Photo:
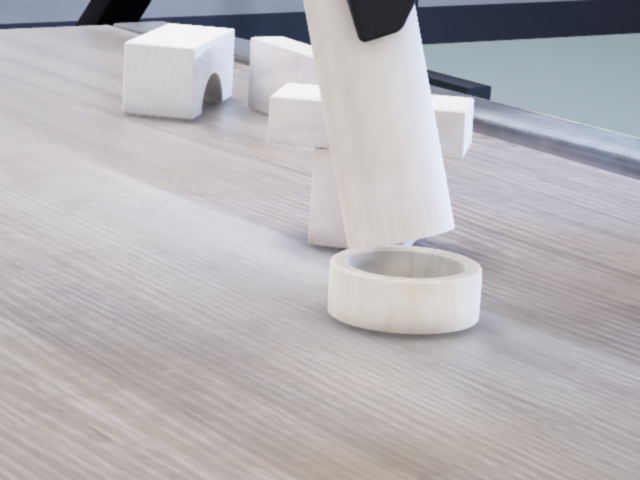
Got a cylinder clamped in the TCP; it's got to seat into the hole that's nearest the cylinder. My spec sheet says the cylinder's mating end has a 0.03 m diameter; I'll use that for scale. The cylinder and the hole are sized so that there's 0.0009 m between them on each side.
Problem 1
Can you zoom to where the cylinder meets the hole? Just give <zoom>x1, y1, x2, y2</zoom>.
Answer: <zoom>250, 0, 600, 350</zoom>
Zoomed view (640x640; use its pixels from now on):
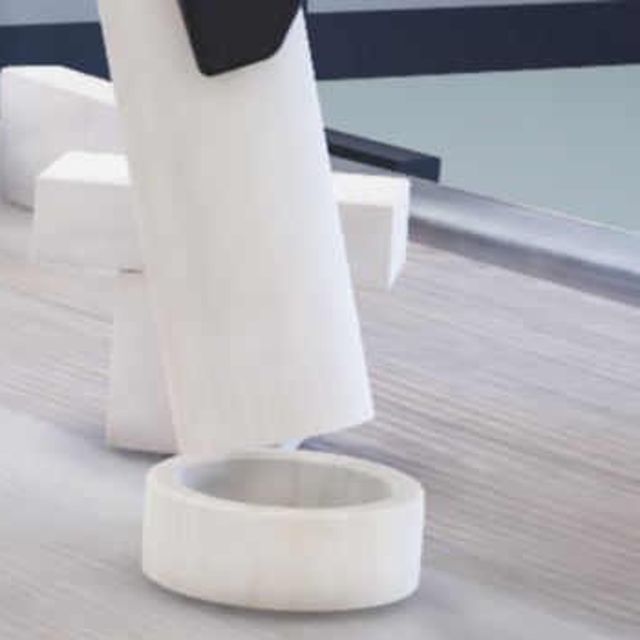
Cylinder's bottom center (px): (276, 434)
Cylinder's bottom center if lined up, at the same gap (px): (288, 434)

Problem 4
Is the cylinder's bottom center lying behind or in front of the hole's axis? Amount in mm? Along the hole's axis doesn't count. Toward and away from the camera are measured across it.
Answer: In front, 0.5 mm
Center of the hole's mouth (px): (286, 479)
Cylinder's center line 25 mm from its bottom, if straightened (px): (287, 272)

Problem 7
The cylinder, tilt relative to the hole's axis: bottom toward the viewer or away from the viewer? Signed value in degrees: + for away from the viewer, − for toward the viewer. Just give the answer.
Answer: -8

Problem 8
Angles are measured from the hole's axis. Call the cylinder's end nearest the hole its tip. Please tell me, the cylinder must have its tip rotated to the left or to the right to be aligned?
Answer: To the left.
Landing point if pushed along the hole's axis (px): (274, 479)
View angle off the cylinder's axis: 85°
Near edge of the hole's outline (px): (284, 506)
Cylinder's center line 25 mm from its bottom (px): (246, 271)
